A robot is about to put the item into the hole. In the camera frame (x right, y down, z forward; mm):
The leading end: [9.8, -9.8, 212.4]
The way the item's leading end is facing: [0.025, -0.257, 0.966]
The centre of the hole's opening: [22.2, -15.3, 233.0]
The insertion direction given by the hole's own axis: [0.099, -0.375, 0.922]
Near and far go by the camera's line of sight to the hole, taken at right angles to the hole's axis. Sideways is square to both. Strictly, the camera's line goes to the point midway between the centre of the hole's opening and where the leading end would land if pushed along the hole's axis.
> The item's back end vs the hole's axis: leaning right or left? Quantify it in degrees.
right, 4°
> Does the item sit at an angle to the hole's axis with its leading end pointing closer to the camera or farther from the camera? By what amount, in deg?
farther, 8°
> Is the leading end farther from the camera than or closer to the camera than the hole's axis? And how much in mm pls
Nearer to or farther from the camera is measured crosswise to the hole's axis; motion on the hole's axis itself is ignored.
closer, 2.0 mm
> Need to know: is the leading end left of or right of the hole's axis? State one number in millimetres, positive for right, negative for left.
-10.5
